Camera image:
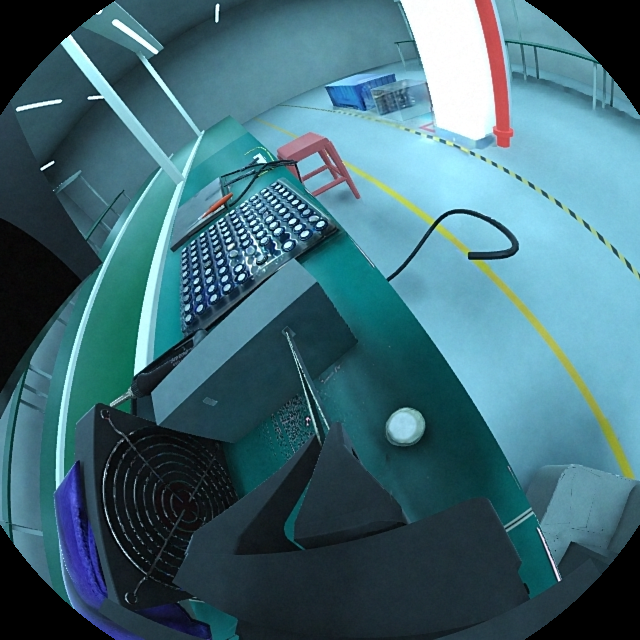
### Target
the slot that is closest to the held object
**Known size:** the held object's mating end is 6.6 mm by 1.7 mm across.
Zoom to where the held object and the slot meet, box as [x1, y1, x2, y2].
[240, 280, 340, 380]
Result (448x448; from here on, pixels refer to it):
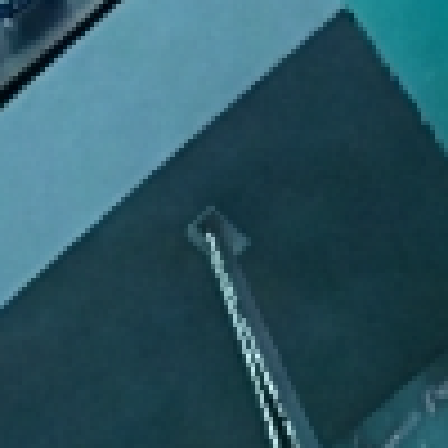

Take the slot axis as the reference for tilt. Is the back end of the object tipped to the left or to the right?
left

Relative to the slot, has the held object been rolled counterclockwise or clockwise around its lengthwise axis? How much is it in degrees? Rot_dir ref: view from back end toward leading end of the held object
Unclear from this view: somewhere between 22 degrees clockwise and 9 degrees counterclockwise. A closer look or another angle would help.

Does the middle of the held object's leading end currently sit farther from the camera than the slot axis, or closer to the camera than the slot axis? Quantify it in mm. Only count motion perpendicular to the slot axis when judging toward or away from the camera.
closer, 5 mm

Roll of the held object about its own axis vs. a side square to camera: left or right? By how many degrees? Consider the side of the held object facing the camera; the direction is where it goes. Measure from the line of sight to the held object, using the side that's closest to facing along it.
Can't tell exactly from this view: probably between 29 degrees left and 3 degrees right. A closer look or another angle would help.

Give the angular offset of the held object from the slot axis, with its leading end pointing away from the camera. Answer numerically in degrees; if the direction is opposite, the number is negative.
-11

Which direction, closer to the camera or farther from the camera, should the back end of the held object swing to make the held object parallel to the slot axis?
closer
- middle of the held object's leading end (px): (217, 242)
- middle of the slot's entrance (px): (217, 237)
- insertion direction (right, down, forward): [-0.52, -0.59, 0.62]
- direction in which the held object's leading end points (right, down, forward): [-0.36, -0.80, 0.47]
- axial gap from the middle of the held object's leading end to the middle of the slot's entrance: 5 mm
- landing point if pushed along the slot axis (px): (200, 218)
